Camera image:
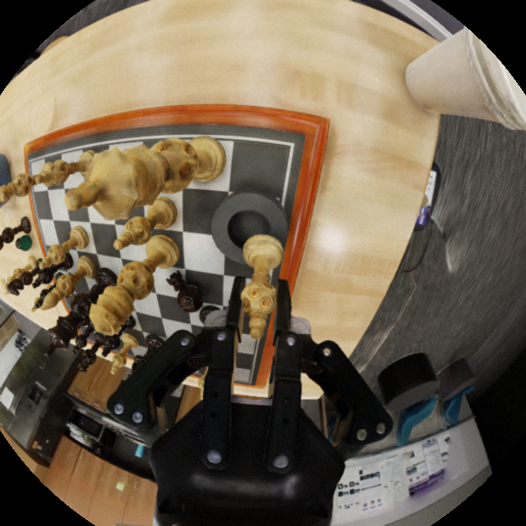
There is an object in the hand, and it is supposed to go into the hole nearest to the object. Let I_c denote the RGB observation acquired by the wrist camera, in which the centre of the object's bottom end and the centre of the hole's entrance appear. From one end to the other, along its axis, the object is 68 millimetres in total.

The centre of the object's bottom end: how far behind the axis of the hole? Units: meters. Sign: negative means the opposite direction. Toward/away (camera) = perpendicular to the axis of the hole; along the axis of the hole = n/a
0.0076
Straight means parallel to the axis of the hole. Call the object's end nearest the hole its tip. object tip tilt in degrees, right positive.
-3
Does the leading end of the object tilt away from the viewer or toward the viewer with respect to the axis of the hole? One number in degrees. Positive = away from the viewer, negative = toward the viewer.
-15
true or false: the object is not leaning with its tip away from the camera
true
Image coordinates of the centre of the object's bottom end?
(263, 249)
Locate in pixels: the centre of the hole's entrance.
(248, 231)
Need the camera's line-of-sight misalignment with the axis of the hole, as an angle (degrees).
23 degrees
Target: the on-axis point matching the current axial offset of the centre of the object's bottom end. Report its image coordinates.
(247, 236)
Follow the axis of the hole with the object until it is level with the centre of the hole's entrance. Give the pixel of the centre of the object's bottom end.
(263, 243)
